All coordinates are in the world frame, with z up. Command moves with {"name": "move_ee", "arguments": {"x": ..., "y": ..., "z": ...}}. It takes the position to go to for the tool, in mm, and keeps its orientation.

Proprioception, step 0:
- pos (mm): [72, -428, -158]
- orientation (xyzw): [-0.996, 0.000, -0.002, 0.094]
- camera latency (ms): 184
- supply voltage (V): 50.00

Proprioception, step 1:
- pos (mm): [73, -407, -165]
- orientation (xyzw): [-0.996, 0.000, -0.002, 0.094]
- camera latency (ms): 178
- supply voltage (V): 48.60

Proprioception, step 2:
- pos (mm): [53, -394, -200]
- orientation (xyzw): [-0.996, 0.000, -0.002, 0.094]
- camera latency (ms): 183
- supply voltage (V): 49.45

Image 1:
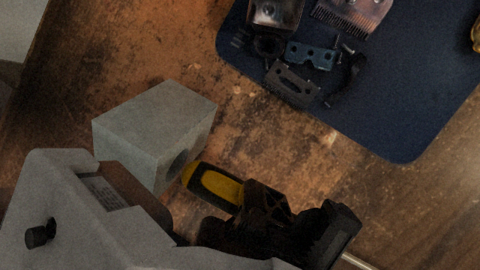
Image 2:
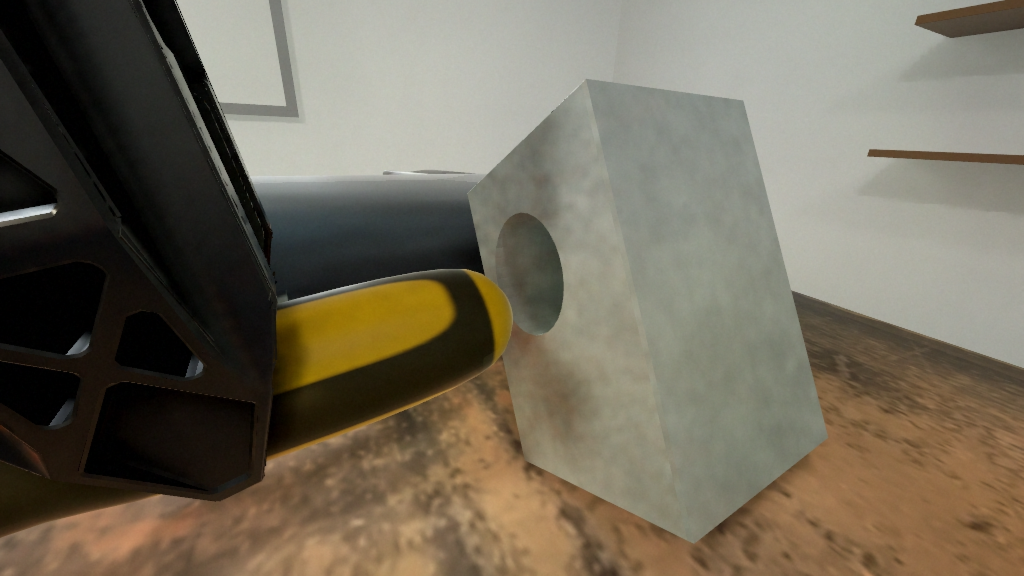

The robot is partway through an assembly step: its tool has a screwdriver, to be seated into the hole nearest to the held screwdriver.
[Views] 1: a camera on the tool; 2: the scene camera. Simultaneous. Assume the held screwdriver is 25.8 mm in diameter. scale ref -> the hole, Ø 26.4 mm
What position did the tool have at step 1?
[73, -407, -165]

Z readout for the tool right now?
-200

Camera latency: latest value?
183 ms
